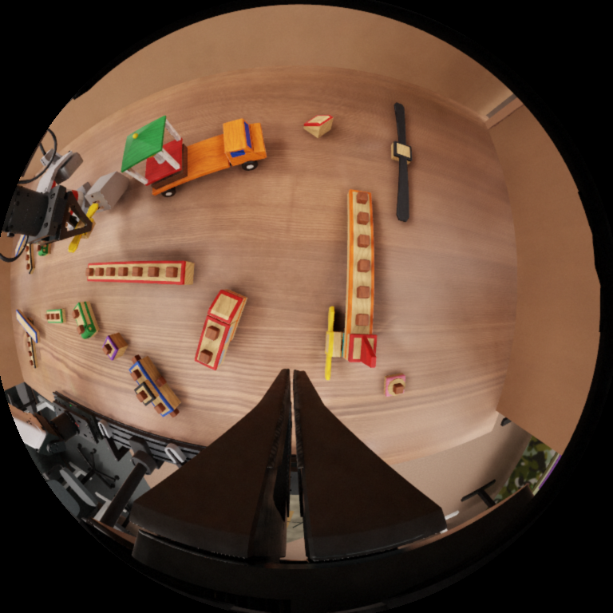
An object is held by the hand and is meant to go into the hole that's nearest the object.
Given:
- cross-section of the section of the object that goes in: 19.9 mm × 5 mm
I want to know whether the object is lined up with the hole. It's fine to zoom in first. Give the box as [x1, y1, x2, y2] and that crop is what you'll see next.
[40, 140, 140, 240]
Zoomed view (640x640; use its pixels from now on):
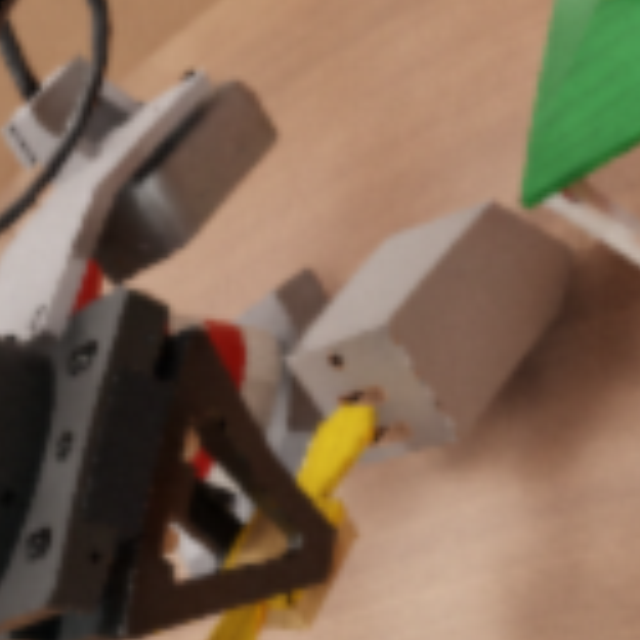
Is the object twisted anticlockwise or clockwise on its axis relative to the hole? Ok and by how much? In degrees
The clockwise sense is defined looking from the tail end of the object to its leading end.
Hard to tell from this view: somewhere between 33° clockwise and 1° clockwise. A closer look or another angle would help.
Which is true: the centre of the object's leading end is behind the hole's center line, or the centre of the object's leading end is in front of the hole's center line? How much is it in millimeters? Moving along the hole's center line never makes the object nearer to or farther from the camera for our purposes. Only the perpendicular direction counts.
Can't tell exactly from this view: somewhere between 8.0 mm in front and 4.0 mm behind. A closer look or another angle would help.
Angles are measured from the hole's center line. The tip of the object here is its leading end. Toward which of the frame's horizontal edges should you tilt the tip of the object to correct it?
Toward the bottom edge
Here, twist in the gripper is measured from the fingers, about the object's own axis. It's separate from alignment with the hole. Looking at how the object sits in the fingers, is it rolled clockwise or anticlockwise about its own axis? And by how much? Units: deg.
Can't tell exactly from this view: probably between 40° clockwise and 8° clockwise. A closer look or another angle would help.
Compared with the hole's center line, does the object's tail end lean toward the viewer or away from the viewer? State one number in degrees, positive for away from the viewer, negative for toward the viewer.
0
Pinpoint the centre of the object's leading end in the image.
(360, 409)
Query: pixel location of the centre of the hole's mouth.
(361, 399)
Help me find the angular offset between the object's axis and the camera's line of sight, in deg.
59
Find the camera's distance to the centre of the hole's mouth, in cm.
44.9 cm
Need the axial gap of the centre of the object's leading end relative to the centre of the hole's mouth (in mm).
2.8
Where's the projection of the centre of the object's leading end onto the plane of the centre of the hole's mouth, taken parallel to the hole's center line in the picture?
(366, 401)
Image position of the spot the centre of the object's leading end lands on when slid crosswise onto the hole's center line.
(356, 406)
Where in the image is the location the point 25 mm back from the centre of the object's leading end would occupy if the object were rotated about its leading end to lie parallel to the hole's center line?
(312, 477)
